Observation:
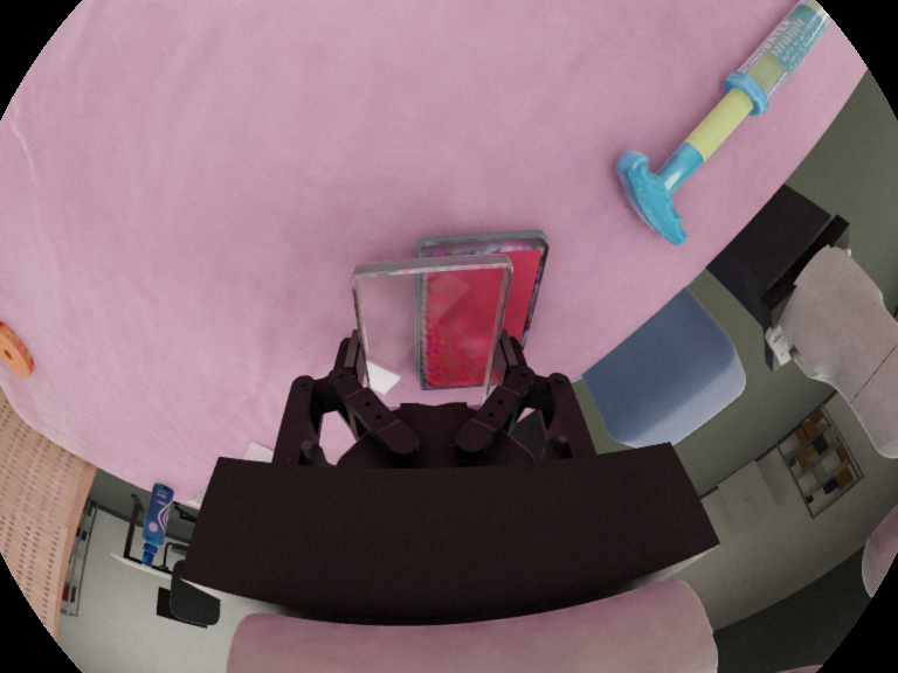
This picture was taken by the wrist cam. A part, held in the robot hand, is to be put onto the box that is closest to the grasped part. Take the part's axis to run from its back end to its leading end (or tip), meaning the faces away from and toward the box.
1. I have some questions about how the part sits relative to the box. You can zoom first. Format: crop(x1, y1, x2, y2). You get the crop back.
crop(210, 60, 640, 490)
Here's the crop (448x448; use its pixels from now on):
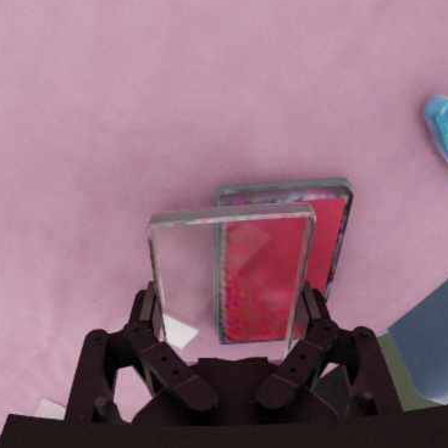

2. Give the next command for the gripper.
Swing the part's back end 3° right, pivoting on its leading end. Shift the part 31.4 mm right and 8.7 mm to the far side. Then push it straight on.

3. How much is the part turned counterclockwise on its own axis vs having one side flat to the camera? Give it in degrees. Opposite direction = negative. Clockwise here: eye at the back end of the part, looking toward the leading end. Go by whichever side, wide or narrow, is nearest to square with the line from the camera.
-2
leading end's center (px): [228, 298]
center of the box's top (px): [277, 281]
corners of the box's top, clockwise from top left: [215, 196], [354, 195], [317, 338], [218, 346]
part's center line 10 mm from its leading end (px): [228, 311]
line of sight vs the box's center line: 44°
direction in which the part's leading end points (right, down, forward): [-0.07, -0.68, 0.73]
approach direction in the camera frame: [-0.13, -0.68, 0.72]
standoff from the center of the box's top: 15.6 mm
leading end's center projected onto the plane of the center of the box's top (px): [225, 280]
